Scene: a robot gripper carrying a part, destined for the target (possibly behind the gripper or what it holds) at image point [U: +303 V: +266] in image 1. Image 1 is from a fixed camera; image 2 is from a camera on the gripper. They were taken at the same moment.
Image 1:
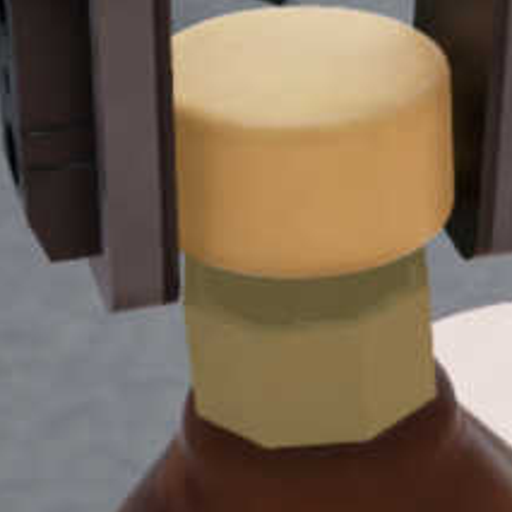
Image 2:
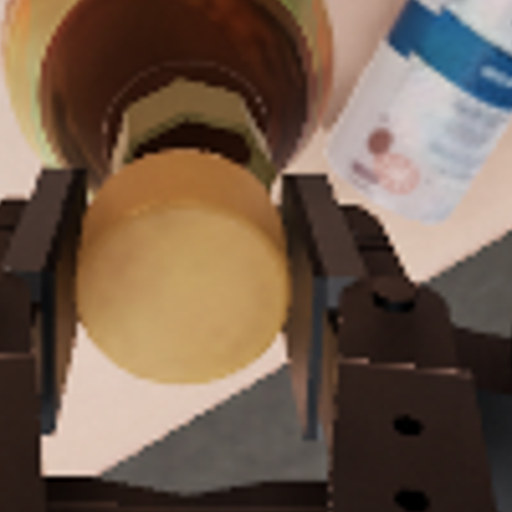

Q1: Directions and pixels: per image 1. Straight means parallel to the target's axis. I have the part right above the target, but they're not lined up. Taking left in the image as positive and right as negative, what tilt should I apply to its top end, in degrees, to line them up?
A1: 4°

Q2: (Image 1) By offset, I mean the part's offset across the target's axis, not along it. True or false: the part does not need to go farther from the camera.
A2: True

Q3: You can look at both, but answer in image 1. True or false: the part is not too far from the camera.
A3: False
